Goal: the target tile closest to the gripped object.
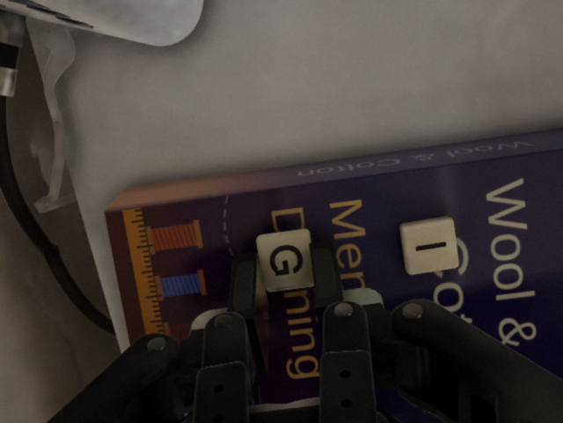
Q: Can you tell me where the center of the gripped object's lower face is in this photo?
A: (286, 258)

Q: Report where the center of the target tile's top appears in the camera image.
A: (287, 265)

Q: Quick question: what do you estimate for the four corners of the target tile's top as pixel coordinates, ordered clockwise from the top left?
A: (258, 243), (310, 236), (317, 286), (266, 293)

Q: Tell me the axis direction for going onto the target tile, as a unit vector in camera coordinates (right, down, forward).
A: [0.04, -0.16, 0.99]

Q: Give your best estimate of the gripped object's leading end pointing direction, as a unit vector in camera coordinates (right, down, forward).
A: [0.04, -0.06, 1.00]

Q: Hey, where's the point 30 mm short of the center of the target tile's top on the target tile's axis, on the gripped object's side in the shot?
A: (285, 289)

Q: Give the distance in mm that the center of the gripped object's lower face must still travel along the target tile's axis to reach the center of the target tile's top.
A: Can't tell exactly from nearly end-on: about 0 to 12 mm. A look from the side would help.

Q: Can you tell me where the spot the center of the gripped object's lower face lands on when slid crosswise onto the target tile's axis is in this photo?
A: (287, 269)

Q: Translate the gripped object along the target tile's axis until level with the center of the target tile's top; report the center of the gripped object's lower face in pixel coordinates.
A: (286, 254)

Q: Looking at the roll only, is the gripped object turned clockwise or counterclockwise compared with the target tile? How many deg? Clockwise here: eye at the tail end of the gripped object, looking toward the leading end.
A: 0 deg

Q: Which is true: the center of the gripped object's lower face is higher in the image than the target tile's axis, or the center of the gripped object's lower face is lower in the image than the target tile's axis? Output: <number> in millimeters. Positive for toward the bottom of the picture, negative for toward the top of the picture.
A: -4.3

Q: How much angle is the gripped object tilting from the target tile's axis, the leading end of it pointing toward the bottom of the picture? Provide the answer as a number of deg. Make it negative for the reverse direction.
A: +6

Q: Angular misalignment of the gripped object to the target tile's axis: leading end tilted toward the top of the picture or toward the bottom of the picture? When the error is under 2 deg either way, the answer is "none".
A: Down
